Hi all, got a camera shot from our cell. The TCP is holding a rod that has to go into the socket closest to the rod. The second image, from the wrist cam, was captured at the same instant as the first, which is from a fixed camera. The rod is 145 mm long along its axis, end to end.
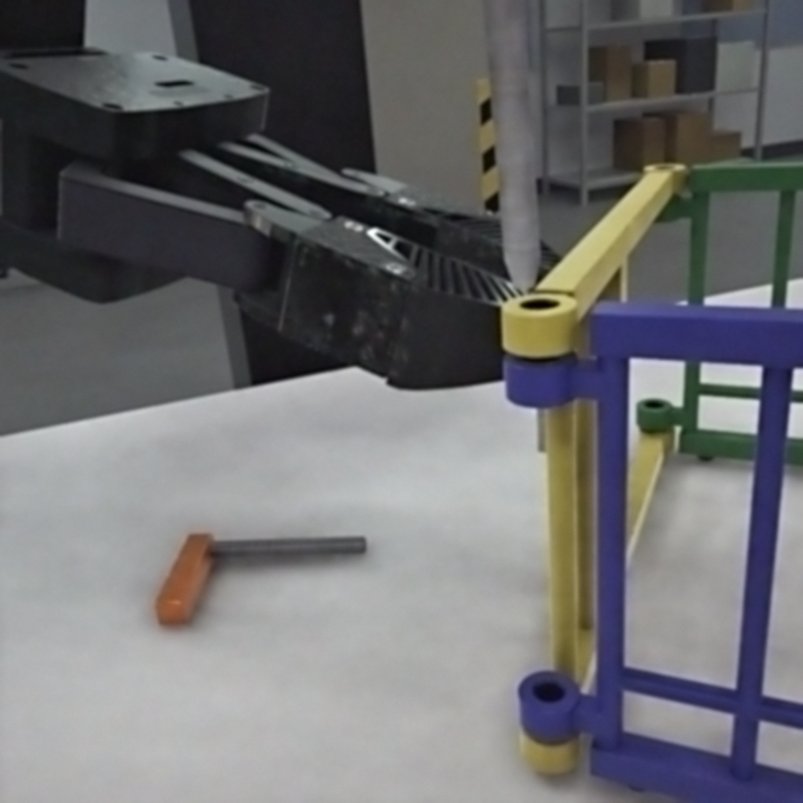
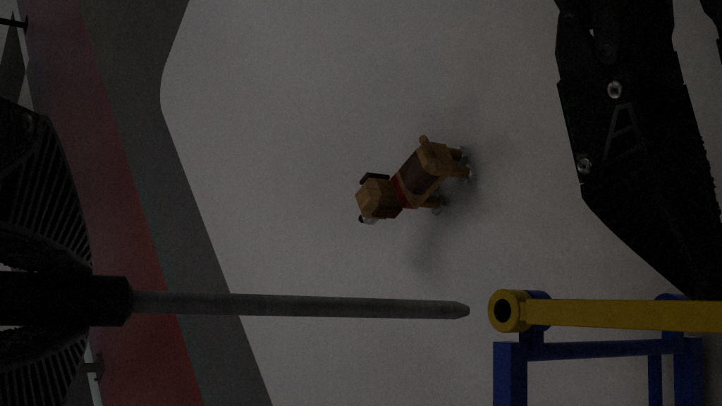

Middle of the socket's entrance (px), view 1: (539, 304)
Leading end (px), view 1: (524, 286)
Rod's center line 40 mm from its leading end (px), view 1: (505, 35)
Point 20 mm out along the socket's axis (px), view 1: (537, 194)
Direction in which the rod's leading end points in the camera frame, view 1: [0.14, 0.88, 0.45]
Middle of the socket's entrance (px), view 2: (502, 310)
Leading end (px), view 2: (466, 310)
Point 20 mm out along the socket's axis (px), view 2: (456, 310)
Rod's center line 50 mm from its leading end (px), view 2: (332, 306)
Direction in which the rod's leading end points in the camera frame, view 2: [0.86, 0.09, 0.50]
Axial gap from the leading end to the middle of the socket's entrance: 0.62 cm
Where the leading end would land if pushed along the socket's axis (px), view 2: (480, 310)
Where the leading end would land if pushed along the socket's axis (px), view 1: (525, 320)
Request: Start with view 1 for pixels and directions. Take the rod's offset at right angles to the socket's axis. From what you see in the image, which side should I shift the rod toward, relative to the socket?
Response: The right
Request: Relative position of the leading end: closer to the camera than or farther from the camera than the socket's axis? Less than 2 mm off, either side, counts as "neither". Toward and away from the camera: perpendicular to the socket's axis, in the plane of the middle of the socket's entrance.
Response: Closer
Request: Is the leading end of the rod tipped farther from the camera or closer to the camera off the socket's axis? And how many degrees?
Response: Farther, 4.7 degrees
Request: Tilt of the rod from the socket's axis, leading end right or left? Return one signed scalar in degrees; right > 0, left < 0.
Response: 2.4
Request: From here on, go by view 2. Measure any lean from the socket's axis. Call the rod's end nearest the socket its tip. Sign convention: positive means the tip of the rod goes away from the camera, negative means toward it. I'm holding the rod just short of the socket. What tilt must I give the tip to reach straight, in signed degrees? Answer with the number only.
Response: 5.1
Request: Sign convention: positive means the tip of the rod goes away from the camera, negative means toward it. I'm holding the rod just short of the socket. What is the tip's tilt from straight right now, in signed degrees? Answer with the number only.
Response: -5.1
